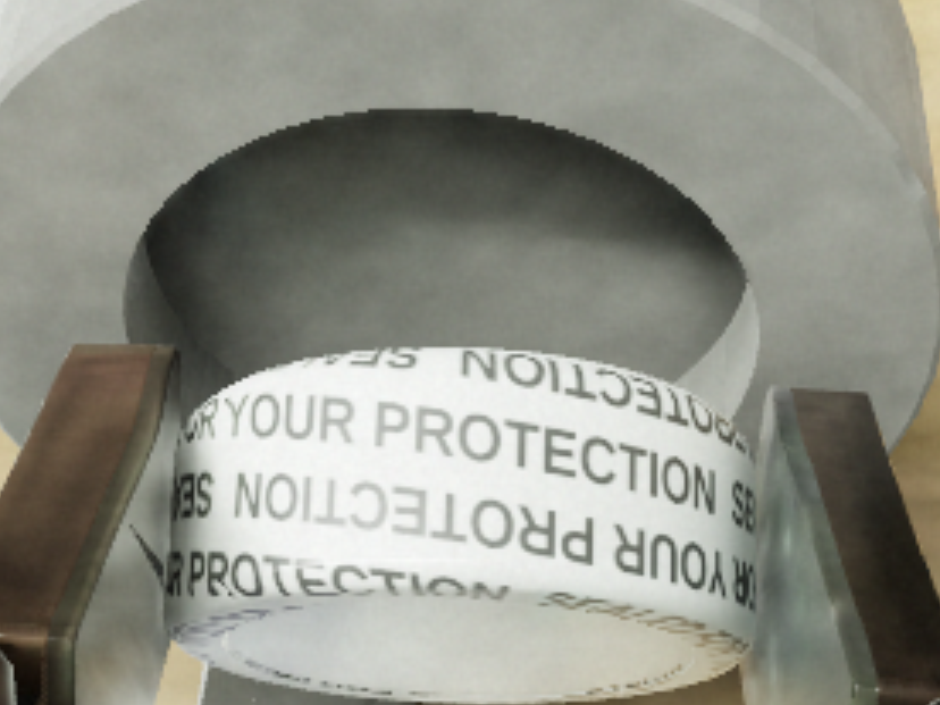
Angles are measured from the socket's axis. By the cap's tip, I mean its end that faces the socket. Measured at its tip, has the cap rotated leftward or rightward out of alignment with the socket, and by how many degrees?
Leftward, 2°
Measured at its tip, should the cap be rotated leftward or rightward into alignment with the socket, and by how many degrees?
Rightward, 2°
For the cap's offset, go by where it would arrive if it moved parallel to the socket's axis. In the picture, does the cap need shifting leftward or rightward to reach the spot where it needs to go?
It needs shifting leftward.
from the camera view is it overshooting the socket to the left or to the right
to the right
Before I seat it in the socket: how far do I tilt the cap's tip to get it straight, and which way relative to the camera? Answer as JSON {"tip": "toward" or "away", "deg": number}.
{"tip": "away", "deg": 21}
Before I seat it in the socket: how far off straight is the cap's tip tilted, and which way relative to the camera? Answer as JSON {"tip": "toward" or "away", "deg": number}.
{"tip": "toward", "deg": 21}
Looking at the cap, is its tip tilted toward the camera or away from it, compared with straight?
toward
